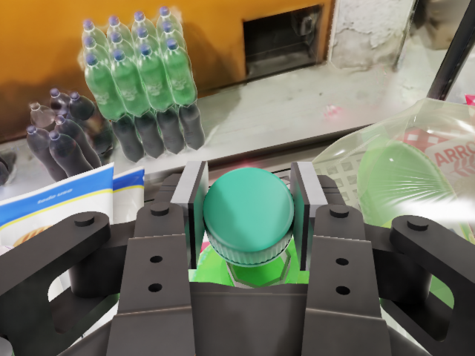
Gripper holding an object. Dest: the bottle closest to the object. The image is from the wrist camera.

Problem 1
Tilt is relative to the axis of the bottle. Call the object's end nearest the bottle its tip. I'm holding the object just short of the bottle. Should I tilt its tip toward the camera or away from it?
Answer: Toward the camera.
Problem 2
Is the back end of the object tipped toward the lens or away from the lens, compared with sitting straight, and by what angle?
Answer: Toward the lens, 6°
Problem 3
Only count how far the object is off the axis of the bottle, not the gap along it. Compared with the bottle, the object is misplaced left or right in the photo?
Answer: Left
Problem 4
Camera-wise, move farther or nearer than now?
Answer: Nearer
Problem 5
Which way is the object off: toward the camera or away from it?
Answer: Away from the camera, 4.2 mm.
